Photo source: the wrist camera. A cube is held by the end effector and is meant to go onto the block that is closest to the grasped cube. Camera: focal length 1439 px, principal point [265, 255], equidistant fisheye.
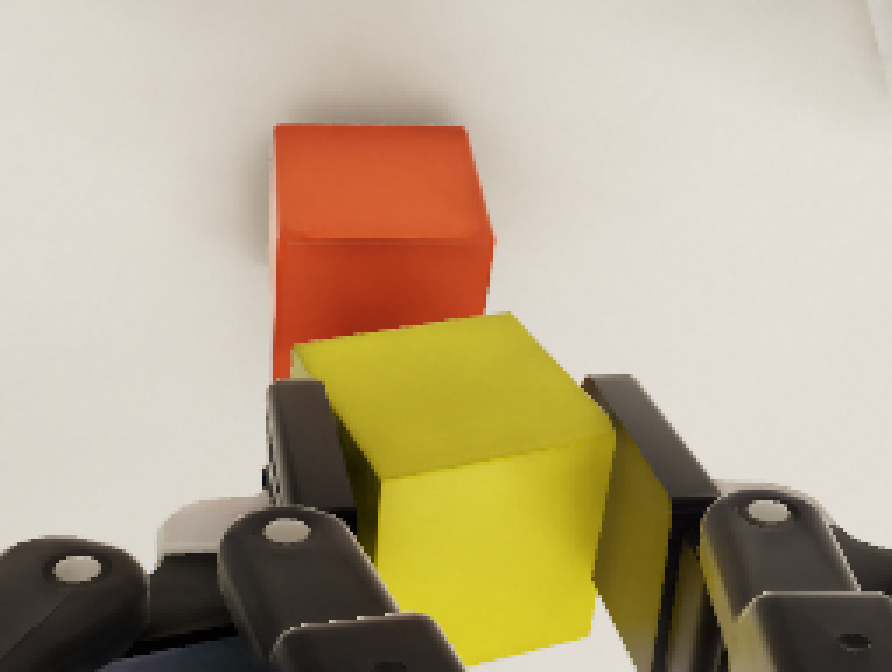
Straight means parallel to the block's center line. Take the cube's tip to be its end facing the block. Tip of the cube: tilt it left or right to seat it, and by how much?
Right by 17°

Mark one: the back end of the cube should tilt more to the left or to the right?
left

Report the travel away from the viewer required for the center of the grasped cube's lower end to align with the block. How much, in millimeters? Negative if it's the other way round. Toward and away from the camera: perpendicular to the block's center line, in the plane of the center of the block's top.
0

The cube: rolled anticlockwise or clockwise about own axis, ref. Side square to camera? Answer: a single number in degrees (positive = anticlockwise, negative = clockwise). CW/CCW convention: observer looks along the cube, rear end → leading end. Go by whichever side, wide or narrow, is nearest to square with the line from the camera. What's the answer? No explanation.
-31

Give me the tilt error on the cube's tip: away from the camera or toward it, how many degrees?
Away from the camera, 7°

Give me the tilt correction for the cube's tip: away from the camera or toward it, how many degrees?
Toward the camera, 7°

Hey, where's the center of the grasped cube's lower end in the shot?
[397, 428]

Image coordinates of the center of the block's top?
[381, 324]

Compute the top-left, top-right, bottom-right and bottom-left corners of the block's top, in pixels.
[277, 237], [499, 237], [474, 402], [271, 403]

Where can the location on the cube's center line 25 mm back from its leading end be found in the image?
[477, 542]

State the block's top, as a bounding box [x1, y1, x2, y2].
[271, 237, 499, 403]

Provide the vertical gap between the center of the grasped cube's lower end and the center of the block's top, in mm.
21 mm

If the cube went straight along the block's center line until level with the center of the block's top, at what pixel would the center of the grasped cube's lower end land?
[382, 324]
